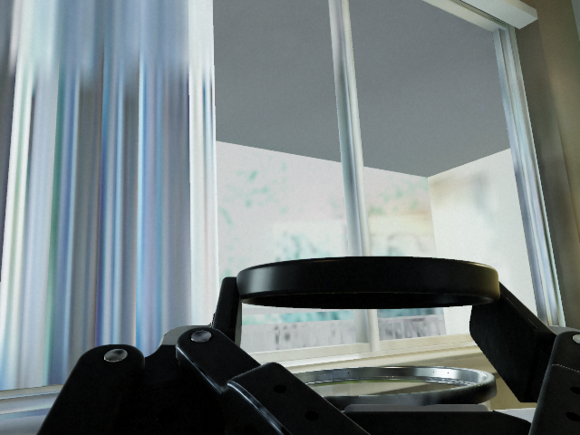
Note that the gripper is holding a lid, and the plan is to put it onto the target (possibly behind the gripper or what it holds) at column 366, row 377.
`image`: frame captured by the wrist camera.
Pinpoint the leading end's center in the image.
[363, 303]
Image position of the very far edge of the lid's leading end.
[363, 309]
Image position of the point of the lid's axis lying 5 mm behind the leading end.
[362, 287]
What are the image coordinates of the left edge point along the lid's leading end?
[239, 303]
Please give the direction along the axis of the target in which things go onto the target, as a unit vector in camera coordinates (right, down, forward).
[0.05, 0.98, -0.21]
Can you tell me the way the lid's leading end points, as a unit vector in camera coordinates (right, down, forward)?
[-0.01, 0.97, -0.24]
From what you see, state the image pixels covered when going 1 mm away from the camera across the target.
0.4
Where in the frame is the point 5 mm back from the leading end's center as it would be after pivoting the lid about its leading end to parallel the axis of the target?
[361, 287]
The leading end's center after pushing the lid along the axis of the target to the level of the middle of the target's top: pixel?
[369, 378]
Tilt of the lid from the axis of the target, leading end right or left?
Left
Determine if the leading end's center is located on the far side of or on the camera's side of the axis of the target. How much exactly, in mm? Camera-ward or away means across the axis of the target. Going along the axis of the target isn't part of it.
Can't tell exactly from this view: somewhere between 9 mm to the camera's side and 2 mm to the far side. I'd look again from closer, or from another side.
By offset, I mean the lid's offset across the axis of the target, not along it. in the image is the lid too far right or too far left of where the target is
too far right
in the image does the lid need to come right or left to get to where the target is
left
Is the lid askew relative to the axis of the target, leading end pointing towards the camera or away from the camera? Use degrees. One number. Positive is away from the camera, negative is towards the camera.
-2
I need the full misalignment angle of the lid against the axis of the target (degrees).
4°
